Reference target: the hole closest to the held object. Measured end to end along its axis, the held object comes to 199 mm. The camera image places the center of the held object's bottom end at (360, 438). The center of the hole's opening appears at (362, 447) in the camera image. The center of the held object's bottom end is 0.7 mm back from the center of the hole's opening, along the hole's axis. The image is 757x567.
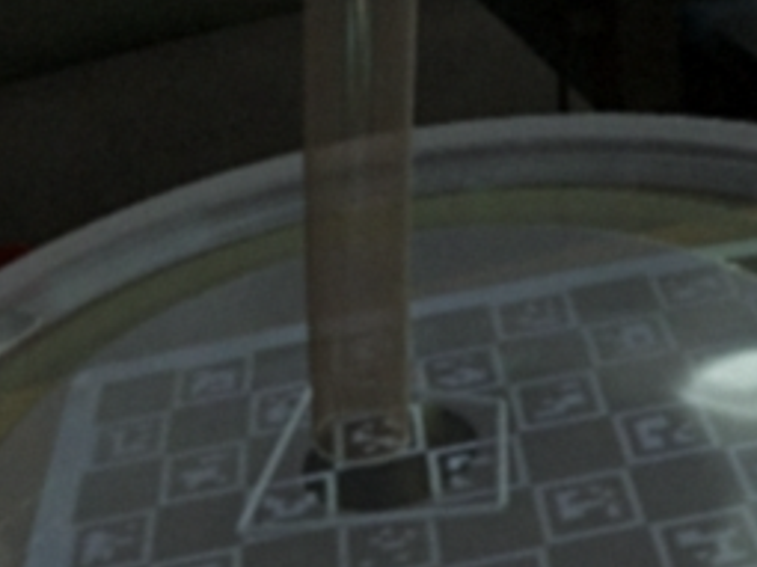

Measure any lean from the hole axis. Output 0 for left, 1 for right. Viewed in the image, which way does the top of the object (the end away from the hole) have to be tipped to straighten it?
0

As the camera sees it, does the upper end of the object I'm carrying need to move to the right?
No

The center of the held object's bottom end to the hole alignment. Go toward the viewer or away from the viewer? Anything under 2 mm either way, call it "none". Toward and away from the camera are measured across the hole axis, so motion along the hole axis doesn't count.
none
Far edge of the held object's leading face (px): (354, 412)
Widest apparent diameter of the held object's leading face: 99 px
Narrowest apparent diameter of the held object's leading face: 55 px
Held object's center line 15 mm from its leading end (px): (357, 209)
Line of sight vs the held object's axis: 57°
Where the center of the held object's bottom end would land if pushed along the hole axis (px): (363, 448)
